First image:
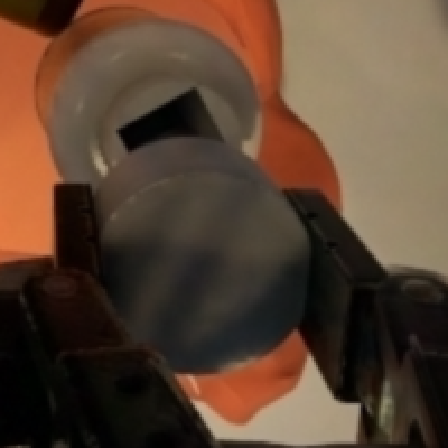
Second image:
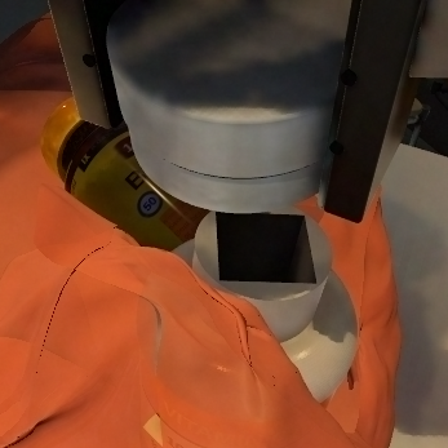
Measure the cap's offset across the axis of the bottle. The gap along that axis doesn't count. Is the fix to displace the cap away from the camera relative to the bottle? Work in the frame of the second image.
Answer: Yes
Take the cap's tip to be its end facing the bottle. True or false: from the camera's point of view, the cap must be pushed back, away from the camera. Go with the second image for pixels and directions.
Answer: True
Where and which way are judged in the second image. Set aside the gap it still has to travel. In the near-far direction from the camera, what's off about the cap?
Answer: It's too near the camera.
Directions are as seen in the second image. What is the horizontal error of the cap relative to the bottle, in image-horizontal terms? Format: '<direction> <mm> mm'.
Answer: left 8.3 mm
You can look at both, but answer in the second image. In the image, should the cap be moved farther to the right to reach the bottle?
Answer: Yes
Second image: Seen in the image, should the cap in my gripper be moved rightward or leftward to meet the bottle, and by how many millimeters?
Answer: Rightward, 8.3 mm
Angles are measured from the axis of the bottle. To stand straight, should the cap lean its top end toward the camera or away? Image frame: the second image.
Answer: away
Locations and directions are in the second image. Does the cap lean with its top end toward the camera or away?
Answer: toward
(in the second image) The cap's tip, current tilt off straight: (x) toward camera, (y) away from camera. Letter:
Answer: y
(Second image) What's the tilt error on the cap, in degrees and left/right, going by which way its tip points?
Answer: 6° right
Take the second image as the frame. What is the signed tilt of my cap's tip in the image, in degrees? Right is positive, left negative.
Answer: 6°
